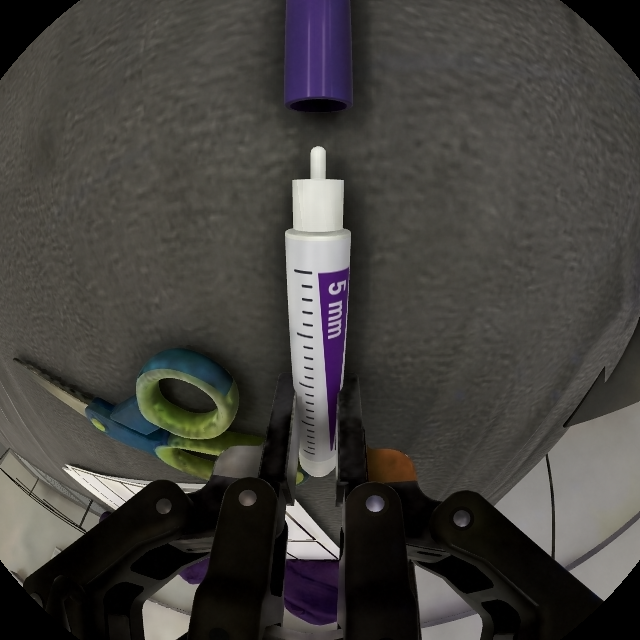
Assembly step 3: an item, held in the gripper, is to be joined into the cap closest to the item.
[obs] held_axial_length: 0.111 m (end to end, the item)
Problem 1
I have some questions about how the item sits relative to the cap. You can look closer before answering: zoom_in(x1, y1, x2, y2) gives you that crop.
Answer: zoom_in(190, 70, 480, 360)
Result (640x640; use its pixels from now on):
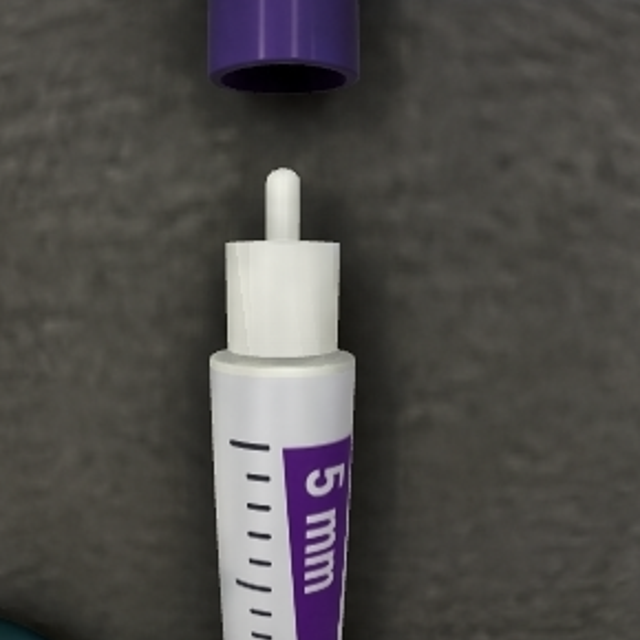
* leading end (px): (283, 168)
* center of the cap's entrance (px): (283, 79)
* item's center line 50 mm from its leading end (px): (282, 603)
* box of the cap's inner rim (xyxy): [221, 64, 346, 92]
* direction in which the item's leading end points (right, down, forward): [0.00, -0.88, -0.47]
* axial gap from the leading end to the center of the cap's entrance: 10.0 mm
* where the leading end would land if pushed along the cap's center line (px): (282, 76)
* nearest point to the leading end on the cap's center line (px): (283, 169)
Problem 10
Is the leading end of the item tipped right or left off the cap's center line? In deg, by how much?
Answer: 0°
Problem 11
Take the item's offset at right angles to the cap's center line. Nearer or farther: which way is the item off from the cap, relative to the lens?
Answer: Nearer
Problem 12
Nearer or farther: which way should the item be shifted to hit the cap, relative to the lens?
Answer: Farther
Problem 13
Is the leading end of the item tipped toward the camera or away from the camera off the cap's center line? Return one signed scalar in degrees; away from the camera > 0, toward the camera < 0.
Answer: 2
